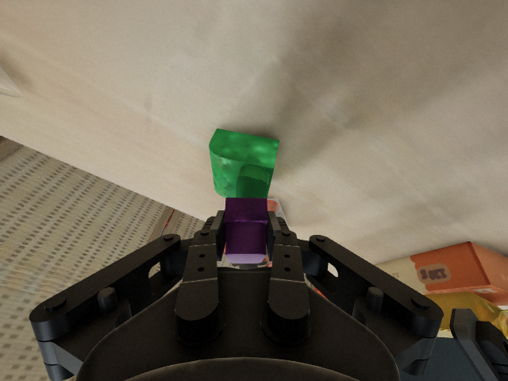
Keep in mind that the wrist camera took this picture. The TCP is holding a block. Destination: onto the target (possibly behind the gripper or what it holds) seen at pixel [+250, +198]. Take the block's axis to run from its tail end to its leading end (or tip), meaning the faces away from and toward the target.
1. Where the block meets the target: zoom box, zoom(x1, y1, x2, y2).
zoom(190, 150, 330, 290)
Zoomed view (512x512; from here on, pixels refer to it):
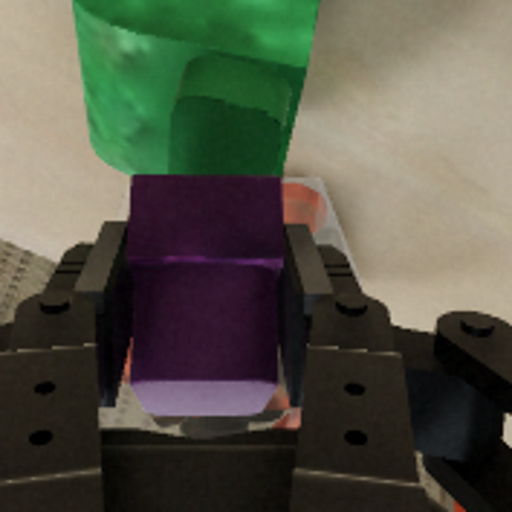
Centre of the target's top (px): x=219, y=175
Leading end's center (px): x=206, y=228
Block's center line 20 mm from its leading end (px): x=205, y=311
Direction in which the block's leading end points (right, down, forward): [-0.01, -0.90, 0.44]
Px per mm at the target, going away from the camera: 2.2
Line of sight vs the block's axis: 70°
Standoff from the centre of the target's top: 0.017 m
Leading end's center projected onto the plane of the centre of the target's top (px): x=220, y=170
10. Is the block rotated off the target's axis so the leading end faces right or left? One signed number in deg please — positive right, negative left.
-13
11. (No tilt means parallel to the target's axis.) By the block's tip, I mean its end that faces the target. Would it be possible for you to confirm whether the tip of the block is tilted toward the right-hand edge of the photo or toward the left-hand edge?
It is tilted toward the left-hand edge.
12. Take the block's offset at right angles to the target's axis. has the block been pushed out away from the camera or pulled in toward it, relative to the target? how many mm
pulled in toward the camera, 3 mm
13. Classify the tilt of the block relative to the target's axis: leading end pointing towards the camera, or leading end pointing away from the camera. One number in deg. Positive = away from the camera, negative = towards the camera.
-10
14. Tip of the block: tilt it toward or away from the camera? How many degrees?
Away, 10°
